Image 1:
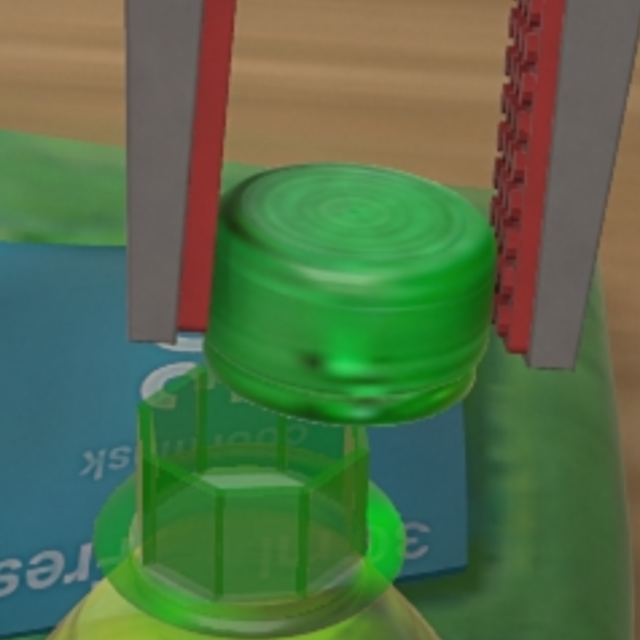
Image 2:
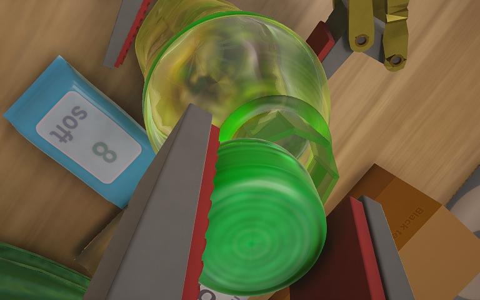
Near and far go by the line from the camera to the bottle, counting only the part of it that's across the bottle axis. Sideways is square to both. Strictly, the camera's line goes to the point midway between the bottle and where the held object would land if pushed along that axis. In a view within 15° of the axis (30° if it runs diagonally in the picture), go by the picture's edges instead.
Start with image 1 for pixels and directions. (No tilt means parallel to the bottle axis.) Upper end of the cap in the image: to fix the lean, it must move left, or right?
left

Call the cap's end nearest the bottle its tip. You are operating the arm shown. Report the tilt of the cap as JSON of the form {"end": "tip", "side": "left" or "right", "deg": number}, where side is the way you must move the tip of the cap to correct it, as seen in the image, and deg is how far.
{"end": "tip", "side": "right", "deg": 3}

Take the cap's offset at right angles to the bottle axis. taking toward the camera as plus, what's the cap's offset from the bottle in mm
-7.4 mm

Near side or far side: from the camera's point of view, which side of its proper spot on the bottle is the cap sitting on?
Far side

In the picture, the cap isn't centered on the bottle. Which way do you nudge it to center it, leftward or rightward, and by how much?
Leftward, 8.5 mm

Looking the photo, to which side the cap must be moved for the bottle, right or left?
Left

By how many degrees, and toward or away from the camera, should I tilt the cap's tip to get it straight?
9 degrees, away from the camera.

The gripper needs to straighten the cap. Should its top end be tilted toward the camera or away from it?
toward
